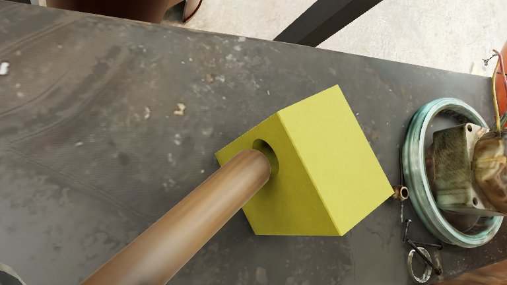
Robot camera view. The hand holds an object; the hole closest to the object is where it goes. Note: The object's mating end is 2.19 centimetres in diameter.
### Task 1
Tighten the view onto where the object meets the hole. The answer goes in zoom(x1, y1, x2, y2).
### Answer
zoom(110, 50, 340, 280)
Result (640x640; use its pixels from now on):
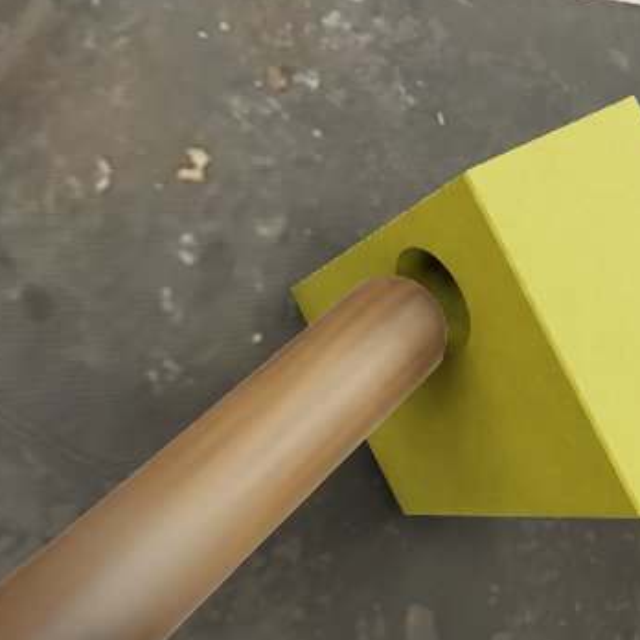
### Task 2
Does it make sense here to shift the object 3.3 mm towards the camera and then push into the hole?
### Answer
No. Swing the object's rear end 11° up in the image and 11° away from the camera, pivoting on its leading end. Then make that move, and slide it straight in.
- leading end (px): (411, 312)
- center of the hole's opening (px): (431, 300)
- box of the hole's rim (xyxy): [395, 247, 470, 352]
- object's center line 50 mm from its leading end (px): (233, 475)
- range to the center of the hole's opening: 17.3 cm
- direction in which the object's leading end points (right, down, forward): [0.58, -0.48, 0.66]
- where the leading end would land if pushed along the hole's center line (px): (424, 305)
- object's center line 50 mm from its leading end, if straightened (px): (183, 434)
